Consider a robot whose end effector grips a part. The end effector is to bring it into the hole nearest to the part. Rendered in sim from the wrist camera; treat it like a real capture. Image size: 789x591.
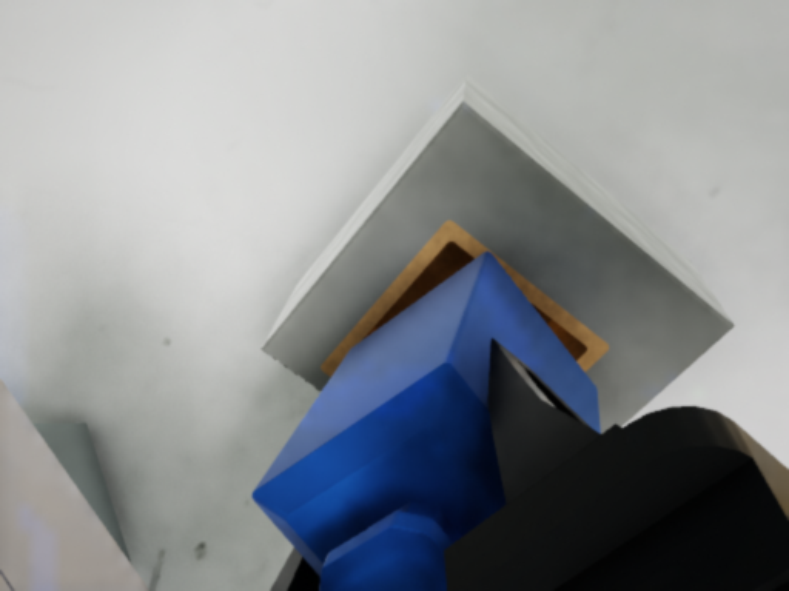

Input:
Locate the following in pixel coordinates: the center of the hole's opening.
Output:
(461, 357)
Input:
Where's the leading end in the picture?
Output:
(470, 369)
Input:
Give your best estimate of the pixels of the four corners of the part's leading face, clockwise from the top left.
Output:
(348, 350), (488, 248), (599, 390), (454, 478)
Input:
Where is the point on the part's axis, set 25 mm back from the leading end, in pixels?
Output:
(457, 413)
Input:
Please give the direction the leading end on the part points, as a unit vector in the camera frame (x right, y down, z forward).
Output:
[0.20, -0.31, 0.93]
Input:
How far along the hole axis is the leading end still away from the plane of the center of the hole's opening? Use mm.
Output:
5.5 mm
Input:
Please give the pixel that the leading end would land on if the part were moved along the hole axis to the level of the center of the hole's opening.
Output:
(470, 359)
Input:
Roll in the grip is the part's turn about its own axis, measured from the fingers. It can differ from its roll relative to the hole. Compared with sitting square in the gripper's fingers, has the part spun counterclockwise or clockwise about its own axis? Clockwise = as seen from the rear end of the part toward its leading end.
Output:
Clockwise
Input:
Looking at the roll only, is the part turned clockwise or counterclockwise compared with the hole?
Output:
Clockwise
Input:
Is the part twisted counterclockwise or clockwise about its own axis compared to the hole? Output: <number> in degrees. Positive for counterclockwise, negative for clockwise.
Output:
-12
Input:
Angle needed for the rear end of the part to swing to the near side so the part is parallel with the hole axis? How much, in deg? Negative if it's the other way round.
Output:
-5
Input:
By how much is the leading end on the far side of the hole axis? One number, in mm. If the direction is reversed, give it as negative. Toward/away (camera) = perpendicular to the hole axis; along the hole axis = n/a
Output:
0.4
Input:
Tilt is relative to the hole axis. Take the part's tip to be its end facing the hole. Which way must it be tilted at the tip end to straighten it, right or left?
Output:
left
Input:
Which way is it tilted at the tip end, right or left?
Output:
right
